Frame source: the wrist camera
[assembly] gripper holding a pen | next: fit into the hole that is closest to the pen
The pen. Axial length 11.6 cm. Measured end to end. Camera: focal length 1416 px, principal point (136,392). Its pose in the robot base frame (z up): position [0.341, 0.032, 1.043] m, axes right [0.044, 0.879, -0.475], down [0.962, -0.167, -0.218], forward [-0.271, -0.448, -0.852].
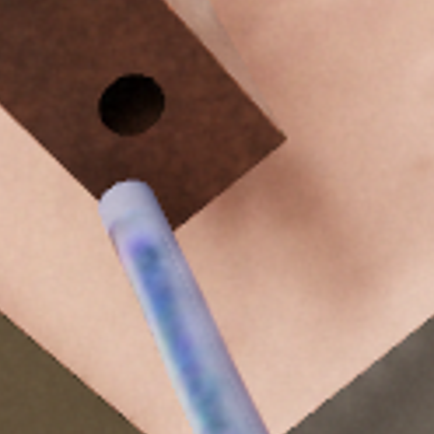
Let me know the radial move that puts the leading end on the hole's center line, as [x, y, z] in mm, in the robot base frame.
[-6.9, 5.8, 6.7]

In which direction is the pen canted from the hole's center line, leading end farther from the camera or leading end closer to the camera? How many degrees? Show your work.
Leading end at (126,205)
30 mm back along its center line: (202,364)
If it were straight, that would be at (171,337)
The difference has a component of 40.0 px farther from the camera
At about 7.14 px/mm, that's 40.0 / 7.14 = 5.6 mm
Its tail end leans asin(5.6 / 30) = 11° that way, so its leading end points closer to the camera
Final answer: closer, 11°

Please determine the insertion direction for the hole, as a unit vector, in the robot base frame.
[-0.79, -0.41, -0.46]

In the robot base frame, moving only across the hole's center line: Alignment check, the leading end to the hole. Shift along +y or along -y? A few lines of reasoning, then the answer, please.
Move right ≈ 5.0 mm, along [-0.28, 0.90, -0.33]
Move farther from the camera ≈ -10.0 mm, along [0.55, -0.13, -0.83]
y: 5.0 × 0.9 + -10.0 × -0.13 = 5.8 mm
Final answer: +y

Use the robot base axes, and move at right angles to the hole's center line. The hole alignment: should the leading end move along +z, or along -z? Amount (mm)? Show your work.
Move right ≈ 5.0 mm, along [-0.28, 0.90, -0.33]
Move farther from the camera ≈ -10.0 mm, along [0.55, -0.13, -0.83]
z: 5.0 × -0.33 + -10.0 × -0.83 = 6.6 mm
Final answer: +z, 6.6 mm

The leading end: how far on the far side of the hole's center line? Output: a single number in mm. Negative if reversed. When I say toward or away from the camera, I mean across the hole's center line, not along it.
10.0

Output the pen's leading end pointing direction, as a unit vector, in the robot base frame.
[-0.86, -0.44, -0.28]
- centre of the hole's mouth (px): (131,105)
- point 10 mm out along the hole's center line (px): (145,141)
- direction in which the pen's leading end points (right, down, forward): [-0.29, -0.69, 0.66]
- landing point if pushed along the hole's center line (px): (119,184)
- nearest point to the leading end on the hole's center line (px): (139,124)
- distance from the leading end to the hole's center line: 11.2 mm
